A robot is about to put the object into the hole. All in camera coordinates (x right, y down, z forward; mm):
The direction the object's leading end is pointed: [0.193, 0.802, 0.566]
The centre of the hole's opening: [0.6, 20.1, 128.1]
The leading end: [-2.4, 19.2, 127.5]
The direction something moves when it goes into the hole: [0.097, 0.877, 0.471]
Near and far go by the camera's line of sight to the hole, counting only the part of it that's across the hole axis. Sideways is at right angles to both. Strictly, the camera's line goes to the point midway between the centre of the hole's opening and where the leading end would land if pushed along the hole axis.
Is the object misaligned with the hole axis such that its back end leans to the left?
Yes
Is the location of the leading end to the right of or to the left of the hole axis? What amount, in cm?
0.29 cm left
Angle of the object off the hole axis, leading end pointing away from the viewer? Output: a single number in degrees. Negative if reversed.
6.4
